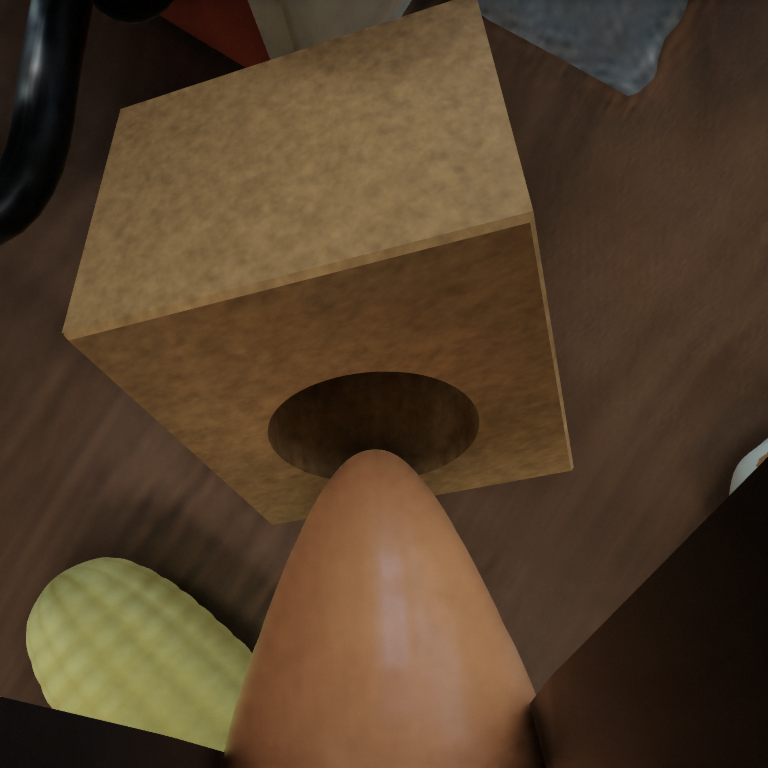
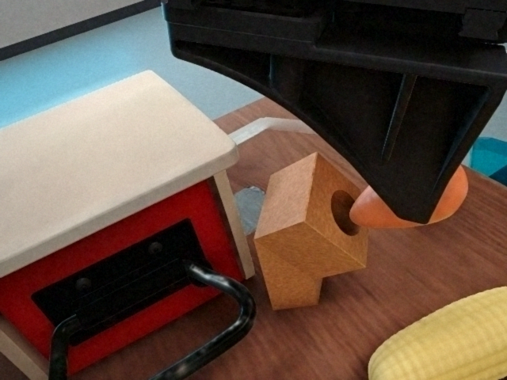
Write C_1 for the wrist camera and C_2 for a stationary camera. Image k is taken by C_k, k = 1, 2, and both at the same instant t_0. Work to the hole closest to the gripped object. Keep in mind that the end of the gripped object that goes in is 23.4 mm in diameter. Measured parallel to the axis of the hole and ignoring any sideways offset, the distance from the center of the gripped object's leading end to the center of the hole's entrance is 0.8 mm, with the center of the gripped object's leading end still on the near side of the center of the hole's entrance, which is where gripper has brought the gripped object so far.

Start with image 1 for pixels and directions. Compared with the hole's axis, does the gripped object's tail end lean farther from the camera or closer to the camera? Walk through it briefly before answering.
If it were straight, the gripped object would be seen about 61° from end-on
It's seen about 57° from end-on
Its tail end leans 61 - 57 = 4° closer to the camera, so its leading end points farther from the camera
So: closer
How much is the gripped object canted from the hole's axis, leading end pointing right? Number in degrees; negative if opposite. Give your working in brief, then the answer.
Leading end at [373, 456]
30 mm back along its center line: [388, 730]
If it were straight, that would be at [389, 734]
The difference has a component of 0.9 px left
At about 10.69 px/mm, that's 0.9 / 10.69 = 0.1 mm
Its tail end leans asin(0.1 / 30) = 0° that way
So: 0
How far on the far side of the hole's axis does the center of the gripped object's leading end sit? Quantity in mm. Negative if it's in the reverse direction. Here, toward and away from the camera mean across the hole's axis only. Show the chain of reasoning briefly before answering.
Image 1: leading end at [373, 456], hole at [375, 433]
Image 2: leading end at [352, 217], hole at [346, 212]
Let g be the gap along the axis, d the offset away from image 1's camera, and s the offset to the right in image 1
s ≈ -0.3 mm
In image 1 it looks 2.7 mm out along the axis: 0.86 g + 0.51 d = 2.7
In image 2 it looks 3.5 mm across the axis (down is positive): 0.86 d - 0.52 s = 3.5
Solving: g = 0.8 mm, d = 3.9 mm
So: 3.9
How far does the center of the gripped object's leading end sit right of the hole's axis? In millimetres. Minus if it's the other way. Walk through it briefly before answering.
Leading end at [373, 456], hole at [375, 433]
Gap along the axis ≈ 0.8 mm
Pushed straight in, it lands at [373, 450]
Its miss has a component of 2.9 px left
Scale that way ≈ 8.51 px/mm
Offset = 2.9 / 8.51 = 0.3 mm
So: -0.3
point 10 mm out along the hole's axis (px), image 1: [380, 513]
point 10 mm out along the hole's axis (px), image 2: [362, 206]
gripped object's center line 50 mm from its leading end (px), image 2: [443, 179]
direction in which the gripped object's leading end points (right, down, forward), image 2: [-0.60, 0.37, 0.71]
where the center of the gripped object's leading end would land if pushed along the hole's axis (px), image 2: [350, 218]
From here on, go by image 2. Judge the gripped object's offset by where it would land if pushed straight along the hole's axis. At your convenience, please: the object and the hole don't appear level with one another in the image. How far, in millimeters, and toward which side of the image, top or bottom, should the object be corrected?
Toward the top, 3.5 mm
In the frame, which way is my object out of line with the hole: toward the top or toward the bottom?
bottom
